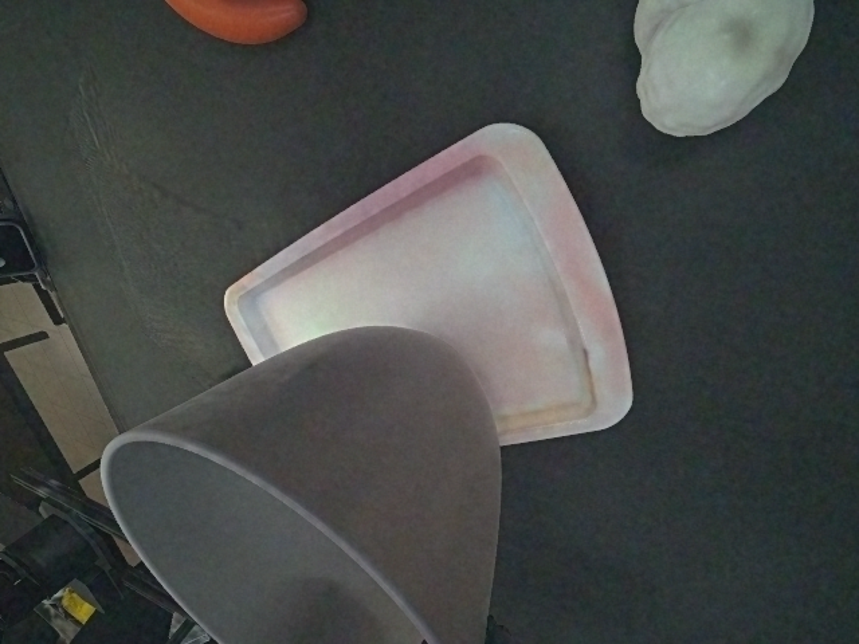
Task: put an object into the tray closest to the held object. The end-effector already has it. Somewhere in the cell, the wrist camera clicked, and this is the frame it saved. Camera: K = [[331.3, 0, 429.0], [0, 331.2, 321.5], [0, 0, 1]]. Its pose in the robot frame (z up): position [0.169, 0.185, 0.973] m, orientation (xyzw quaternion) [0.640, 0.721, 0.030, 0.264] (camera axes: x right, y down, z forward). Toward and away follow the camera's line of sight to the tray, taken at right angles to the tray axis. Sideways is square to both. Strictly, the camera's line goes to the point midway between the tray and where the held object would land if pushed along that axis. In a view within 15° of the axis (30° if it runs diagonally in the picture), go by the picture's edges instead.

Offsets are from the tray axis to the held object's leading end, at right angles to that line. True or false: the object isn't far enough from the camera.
False

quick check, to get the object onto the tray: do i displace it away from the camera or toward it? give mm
toward the camera, 6.9 mm

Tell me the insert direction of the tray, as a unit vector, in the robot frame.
[0.00, 0.00, -1.00]

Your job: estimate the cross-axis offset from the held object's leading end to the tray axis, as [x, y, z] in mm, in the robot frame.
[-19.8, -18.6, 0.0]
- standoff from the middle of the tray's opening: 4.1 mm
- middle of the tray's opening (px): x=388, y=349
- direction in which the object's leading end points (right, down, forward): [0.37, -0.38, 0.85]

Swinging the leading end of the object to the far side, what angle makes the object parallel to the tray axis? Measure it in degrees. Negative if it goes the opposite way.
1
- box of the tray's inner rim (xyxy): [228, 137, 613, 459]
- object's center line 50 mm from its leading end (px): x=369, y=454

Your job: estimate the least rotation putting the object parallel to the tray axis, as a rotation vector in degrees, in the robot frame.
[-2, 0, 0]

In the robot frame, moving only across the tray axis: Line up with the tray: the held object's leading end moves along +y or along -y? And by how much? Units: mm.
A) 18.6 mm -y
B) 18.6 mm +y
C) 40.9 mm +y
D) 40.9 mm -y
A
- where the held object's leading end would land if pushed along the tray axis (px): x=418, y=386

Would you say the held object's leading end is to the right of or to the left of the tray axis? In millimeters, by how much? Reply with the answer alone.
right, 26.3 mm

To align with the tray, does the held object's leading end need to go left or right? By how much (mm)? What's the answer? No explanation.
left, 26.3 mm
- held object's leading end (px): x=415, y=390
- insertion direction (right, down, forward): [0.34, -0.38, 0.86]
